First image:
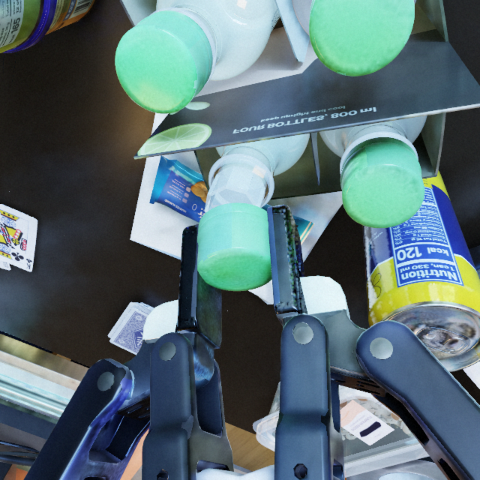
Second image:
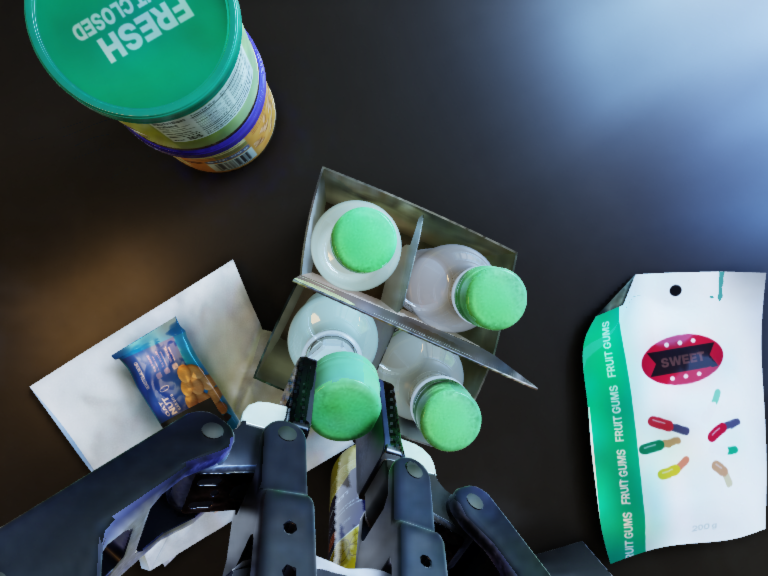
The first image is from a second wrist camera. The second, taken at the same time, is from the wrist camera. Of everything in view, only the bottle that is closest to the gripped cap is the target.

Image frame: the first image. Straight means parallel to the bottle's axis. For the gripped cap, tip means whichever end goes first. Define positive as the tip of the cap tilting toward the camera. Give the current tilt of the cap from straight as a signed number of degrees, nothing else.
10.3
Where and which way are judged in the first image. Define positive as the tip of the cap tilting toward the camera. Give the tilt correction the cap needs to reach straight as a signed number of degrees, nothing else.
-10.3
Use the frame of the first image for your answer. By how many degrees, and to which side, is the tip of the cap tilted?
14.2° to the left
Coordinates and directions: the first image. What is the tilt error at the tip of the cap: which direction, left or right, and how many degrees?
Left, 14.2°
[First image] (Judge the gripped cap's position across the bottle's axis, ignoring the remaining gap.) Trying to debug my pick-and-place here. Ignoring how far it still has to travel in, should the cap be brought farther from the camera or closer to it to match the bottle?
Farther
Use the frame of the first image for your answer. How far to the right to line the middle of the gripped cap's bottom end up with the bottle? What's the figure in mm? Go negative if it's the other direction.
-3.8
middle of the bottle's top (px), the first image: (231, 210)
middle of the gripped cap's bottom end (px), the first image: (237, 228)
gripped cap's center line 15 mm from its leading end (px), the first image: (237, 266)
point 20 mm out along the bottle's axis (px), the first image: (219, 245)
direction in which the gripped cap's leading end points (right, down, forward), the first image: [-0.01, -0.80, 0.60]
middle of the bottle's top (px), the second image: (330, 370)
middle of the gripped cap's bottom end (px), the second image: (343, 382)
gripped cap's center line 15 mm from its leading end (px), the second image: (343, 407)
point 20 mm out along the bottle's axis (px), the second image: (329, 384)
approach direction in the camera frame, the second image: [-0.10, -0.06, 0.99]
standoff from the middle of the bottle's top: 12.2 mm
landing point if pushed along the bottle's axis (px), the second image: (342, 374)
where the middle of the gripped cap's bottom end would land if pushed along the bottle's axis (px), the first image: (243, 207)
